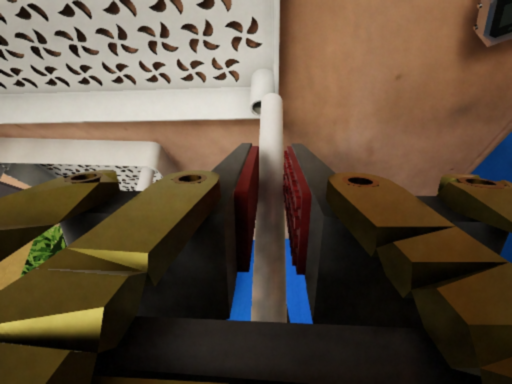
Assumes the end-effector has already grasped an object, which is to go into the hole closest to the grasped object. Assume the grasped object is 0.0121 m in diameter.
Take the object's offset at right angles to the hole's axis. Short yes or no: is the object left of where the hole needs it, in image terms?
No
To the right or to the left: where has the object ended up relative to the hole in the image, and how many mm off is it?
To the right, 5.3 mm
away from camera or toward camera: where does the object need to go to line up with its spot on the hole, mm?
away from camera, 10.0 mm
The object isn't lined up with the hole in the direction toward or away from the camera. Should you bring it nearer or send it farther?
Farther
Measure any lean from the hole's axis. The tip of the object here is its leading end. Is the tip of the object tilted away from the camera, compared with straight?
Yes
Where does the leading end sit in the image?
(271, 101)
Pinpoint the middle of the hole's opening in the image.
(262, 108)
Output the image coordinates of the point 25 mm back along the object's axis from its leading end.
(271, 133)
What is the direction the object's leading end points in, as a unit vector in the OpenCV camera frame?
[0.04, -0.85, 0.52]
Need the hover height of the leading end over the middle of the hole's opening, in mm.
3.7
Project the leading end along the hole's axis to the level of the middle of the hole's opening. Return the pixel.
(271, 96)
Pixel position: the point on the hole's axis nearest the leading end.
(262, 113)
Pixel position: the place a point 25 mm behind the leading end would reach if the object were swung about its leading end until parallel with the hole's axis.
(271, 138)
